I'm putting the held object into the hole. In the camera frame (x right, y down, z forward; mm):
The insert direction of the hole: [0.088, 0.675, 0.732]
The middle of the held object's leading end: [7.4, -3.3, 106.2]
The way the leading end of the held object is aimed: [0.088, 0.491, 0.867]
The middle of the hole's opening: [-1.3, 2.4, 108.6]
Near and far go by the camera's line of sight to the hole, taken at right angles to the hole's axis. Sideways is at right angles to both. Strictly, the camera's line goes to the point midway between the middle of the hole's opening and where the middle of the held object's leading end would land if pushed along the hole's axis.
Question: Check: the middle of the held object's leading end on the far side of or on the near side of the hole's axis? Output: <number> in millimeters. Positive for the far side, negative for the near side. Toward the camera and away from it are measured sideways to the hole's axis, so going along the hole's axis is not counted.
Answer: 2
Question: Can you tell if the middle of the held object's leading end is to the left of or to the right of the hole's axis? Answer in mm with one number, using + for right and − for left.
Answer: 9
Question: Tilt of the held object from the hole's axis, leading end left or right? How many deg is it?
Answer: right, 0.8°
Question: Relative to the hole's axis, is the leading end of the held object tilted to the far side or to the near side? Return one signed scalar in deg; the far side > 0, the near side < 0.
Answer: 13.1
